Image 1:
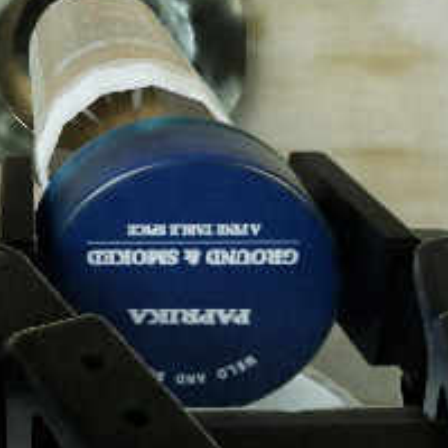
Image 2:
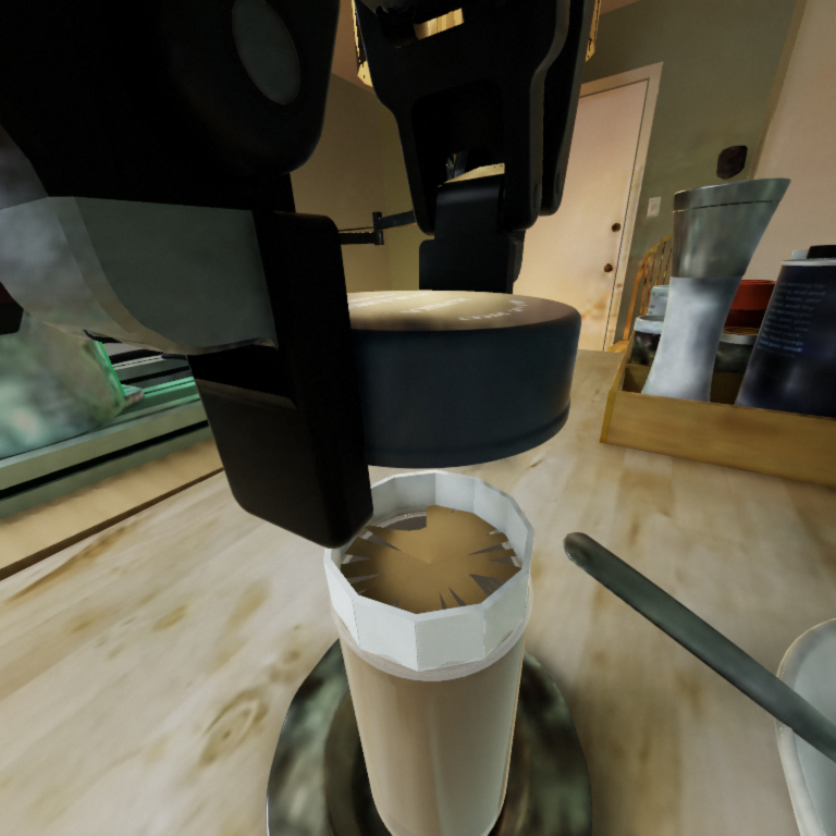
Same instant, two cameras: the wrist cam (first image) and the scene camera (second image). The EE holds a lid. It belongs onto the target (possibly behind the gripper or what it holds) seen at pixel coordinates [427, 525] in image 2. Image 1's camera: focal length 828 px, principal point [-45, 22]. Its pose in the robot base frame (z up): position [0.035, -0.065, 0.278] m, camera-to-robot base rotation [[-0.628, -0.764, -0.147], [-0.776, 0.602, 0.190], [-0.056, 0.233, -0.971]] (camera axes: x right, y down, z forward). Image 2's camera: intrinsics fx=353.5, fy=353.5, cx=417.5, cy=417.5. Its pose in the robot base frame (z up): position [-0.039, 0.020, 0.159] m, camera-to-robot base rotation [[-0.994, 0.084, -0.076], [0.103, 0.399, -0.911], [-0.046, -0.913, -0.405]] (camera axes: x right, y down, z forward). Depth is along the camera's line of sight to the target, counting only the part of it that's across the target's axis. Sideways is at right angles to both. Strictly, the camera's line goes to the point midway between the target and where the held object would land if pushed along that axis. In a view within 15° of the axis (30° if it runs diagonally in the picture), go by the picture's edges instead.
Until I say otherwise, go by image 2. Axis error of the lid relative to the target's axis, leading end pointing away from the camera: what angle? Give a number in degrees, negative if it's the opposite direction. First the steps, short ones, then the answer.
If it were straight, the lid would be seen about 70° from end-on
It's seen about 69° from end-on
Its tail end leans 70 - 69 = 1° toward the camera, so its leading end points away from the camera
So: 1
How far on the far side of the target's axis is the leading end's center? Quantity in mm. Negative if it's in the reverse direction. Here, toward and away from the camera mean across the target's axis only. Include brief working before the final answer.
Image 2: leading end at [419, 393], target at [427, 525]
Image 1: leading end at [170, 244], target at [142, 177]
Let g be the gap along the axis, d the offset away from image 2's camera, and s the offset to the right in image 2
s ≈ -0.4 mm
In image 2 it looks 23.6 mm out along the axis: 0.76 g + 0.65 d = 23.6
In image 1 it looks 0.2 mm across the axis (right is positive): 0.98 d + 0.19 s = 0.2
Solving: g = 30.8 mm, d = 0.3 mm
So: 0.3
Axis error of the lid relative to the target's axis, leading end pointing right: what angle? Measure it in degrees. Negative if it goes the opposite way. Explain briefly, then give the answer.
Leading end at [419, 393]
10 mm back along its center line: [419, 340]
If it were straight, that would be at [417, 339]
The difference has a component of 2.4 px right
At about 5.71 px/mm, that's 2.4 / 5.71 = 0.4 mm
Its tail end leans asin(0.4 / 10) = 2° that way, so its leading end points left
So: -2
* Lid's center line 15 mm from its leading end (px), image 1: [188, 291]
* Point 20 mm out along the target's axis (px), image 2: [424, 446]
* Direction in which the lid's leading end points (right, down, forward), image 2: [0.00, 0.91, 0.42]
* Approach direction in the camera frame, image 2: [0.05, 0.91, 0.41]
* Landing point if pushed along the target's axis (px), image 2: [426, 524]
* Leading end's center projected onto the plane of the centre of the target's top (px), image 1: [142, 175]
